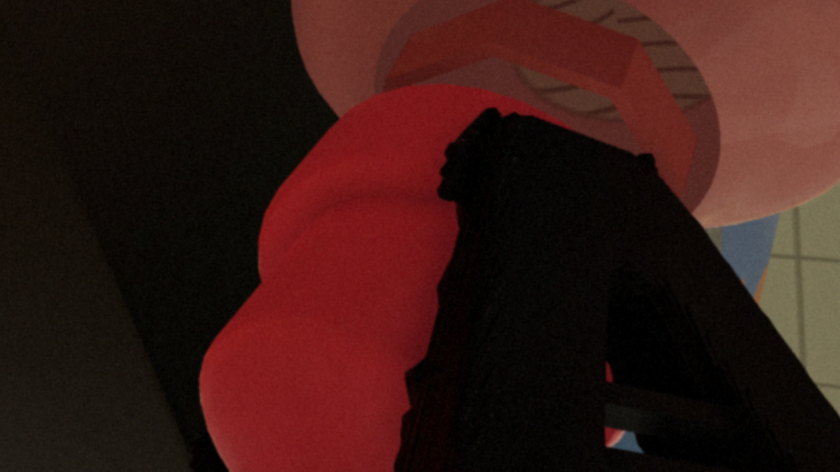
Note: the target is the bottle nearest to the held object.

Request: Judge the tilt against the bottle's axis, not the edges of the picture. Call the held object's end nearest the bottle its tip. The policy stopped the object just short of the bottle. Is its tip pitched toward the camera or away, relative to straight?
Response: Its tip is pitched away from the camera.

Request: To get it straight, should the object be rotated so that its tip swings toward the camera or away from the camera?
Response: Toward the camera

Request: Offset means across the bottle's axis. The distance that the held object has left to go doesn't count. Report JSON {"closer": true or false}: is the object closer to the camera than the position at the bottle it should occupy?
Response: {"closer": false}

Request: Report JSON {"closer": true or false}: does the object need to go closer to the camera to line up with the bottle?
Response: {"closer": true}

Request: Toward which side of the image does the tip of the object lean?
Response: Right

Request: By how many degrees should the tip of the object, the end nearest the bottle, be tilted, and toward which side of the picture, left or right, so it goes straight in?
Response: 7° to the left

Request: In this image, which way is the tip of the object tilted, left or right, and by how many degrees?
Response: Right, 7 degrees
